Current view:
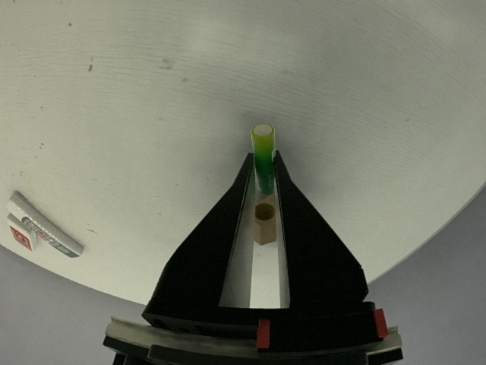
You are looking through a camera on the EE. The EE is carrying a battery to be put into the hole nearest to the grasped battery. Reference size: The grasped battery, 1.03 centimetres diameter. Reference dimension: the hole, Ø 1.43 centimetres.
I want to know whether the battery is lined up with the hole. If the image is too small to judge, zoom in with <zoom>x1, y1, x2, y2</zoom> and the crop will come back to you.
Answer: <zoom>200, 110, 320, 230</zoom>
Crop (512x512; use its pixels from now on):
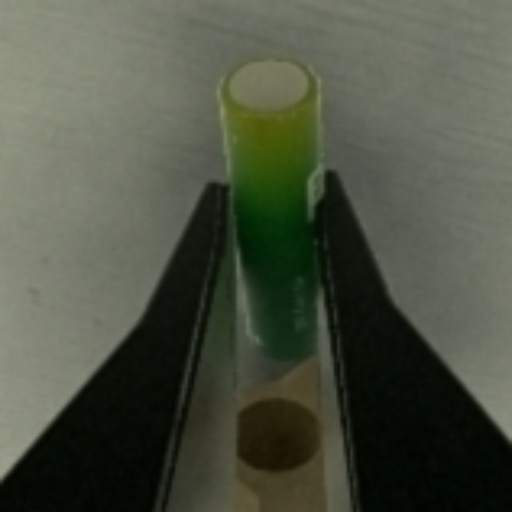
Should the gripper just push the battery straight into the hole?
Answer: No. Tilt the battery's tail end 3 degrees right and 9 degrees farther from the camera, pivoting on its leading end. Move the battery 1.4 mm left and 1.5 mm farther from the camera. Then slide it straight in.
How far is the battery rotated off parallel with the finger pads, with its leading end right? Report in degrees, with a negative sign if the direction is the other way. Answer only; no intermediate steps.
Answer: 0
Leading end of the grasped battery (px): [286, 336]
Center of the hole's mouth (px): [275, 434]
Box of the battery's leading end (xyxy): [250, 306, 323, 367]
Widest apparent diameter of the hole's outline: 93 px
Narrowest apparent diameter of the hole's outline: 74 px
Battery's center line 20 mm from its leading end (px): [280, 240]
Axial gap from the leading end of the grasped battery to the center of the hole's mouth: 23.3 mm
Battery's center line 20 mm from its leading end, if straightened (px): [288, 221]
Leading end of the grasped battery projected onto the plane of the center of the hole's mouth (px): [284, 442]
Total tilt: 10 degrees
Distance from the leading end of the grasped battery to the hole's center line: 2.1 mm
